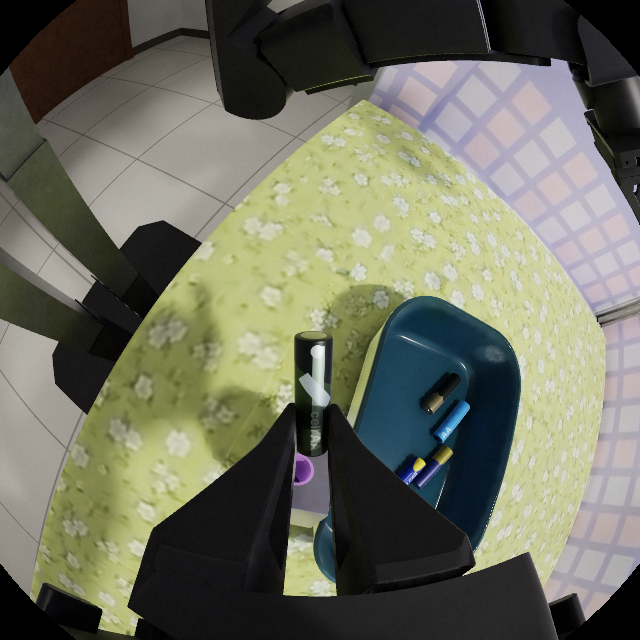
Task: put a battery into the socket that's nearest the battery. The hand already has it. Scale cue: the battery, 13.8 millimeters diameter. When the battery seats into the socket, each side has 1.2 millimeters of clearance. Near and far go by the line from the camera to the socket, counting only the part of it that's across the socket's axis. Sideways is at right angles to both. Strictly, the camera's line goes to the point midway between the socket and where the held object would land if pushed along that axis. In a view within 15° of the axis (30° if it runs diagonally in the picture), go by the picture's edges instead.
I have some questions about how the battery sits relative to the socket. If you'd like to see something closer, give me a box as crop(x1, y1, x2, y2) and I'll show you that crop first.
crop(220, 330, 420, 530)
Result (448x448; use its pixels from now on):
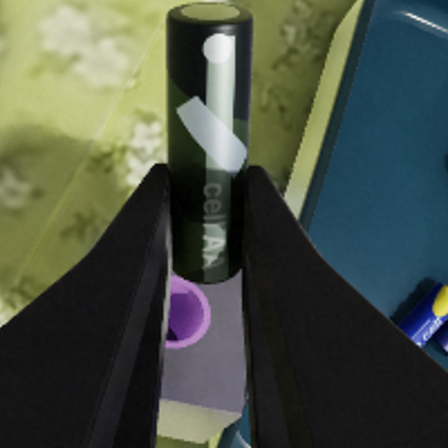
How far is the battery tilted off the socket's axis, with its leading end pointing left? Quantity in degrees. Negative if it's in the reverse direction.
-21
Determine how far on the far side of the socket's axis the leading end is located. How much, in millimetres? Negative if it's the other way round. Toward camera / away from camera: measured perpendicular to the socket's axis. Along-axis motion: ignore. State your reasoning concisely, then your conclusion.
Leading end at x=206, y=268, socket at x=170, y=310
Gap along the axis ≈ 36.1 mm
Pushed straight in, it lands at x=169, y=331
Its miss has a component of 19.1 px towards the camera
Scale that way ≈ 3.7 px/mm
Offset = 19.1 / 3.7 = 5.2 mm
So: -5.2
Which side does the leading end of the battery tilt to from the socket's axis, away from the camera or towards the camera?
Towards
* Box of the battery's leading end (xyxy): [172, 249, 239, 289]
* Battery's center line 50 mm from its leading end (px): x=210, y=14
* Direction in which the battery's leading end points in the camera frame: [-0.02, 0.98, 0.21]
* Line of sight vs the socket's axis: 25 deg
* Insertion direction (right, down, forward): [-0.26, 0.78, 0.57]
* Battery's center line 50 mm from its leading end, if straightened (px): x=299, y=99
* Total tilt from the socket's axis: 28 deg
